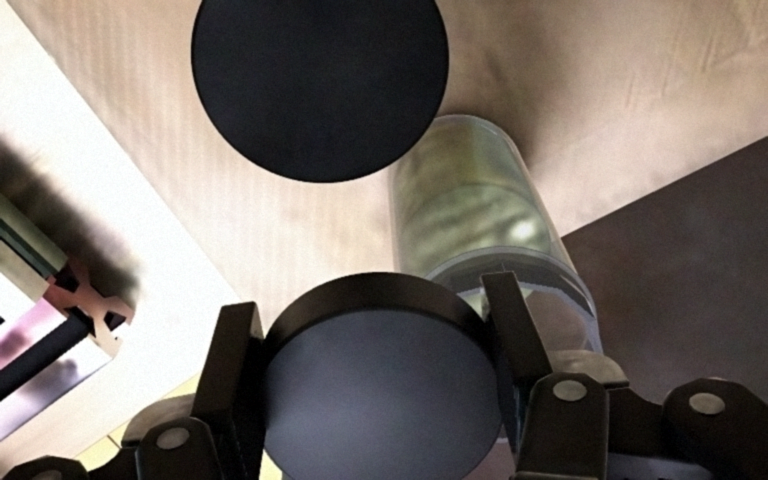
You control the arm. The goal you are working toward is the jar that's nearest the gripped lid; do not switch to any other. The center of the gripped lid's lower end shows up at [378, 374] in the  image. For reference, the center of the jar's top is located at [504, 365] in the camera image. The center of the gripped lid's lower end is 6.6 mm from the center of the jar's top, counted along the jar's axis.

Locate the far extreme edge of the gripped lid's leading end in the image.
[396, 463]

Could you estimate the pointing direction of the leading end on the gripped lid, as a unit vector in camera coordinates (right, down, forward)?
[-0.04, -0.46, 0.88]

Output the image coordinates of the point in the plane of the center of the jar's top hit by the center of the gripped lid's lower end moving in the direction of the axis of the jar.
[377, 356]

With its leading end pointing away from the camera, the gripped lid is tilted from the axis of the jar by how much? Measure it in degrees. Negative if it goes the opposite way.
0

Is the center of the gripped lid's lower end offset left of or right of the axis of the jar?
left

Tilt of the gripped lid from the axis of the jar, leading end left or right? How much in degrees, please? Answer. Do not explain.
0°

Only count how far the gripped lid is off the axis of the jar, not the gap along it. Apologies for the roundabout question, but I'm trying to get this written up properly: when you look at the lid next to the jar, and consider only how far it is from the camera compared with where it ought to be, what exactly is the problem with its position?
It's too close to the camera

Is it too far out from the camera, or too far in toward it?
Too far in toward the camera, 7.6 mm.
